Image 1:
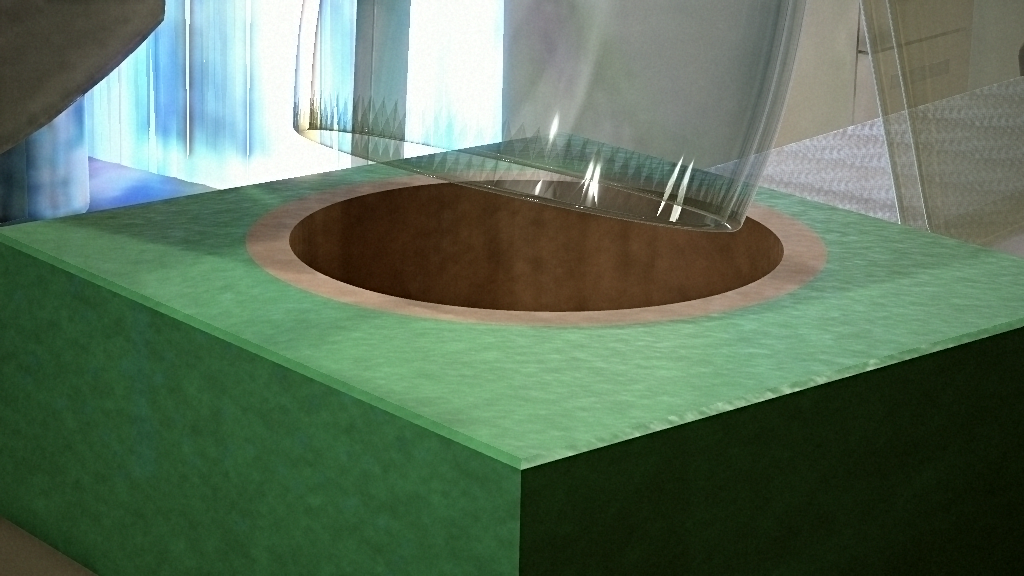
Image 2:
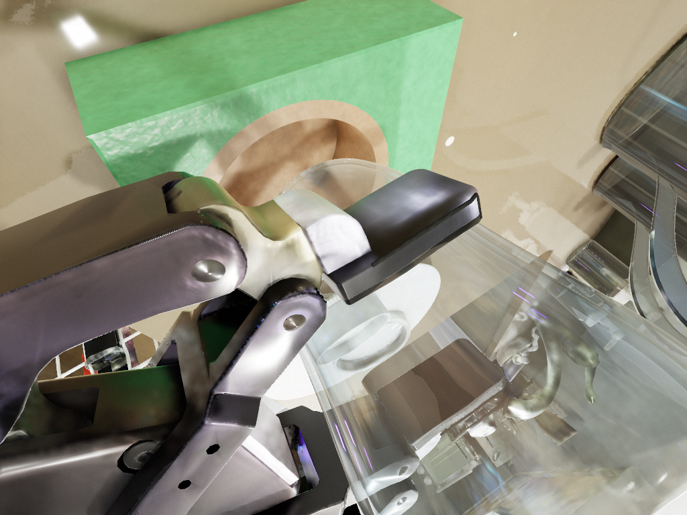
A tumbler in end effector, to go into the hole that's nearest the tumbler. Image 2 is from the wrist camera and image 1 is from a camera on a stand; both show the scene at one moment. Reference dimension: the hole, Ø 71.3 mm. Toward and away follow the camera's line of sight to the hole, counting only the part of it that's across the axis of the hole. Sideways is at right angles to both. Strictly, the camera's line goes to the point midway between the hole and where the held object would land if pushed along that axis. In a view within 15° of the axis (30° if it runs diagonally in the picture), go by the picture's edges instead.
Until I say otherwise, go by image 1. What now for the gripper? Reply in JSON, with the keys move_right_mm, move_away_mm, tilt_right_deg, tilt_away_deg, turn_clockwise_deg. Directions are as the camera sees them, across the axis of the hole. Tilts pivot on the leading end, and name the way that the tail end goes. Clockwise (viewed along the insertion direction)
{"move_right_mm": 3.1, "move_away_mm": 15.3, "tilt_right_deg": -11, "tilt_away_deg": -18, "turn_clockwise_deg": 0}
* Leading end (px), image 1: (515, 182)
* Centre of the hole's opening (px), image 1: (536, 239)
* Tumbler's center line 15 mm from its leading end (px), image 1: (539, 76)
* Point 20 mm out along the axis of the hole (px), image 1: (539, 103)
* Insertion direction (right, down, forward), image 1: [-0.02, 0.96, 0.28]
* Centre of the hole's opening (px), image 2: (300, 203)
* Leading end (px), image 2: (338, 233)
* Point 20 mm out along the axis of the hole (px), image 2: (325, 236)
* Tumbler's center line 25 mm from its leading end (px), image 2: (363, 263)
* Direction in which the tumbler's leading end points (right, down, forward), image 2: [-0.38, -0.48, 0.79]
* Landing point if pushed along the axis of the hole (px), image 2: (323, 215)
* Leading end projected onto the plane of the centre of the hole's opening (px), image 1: (513, 267)
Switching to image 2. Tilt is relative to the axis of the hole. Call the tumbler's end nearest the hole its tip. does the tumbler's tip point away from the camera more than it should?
yes
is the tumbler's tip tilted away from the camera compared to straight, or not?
yes
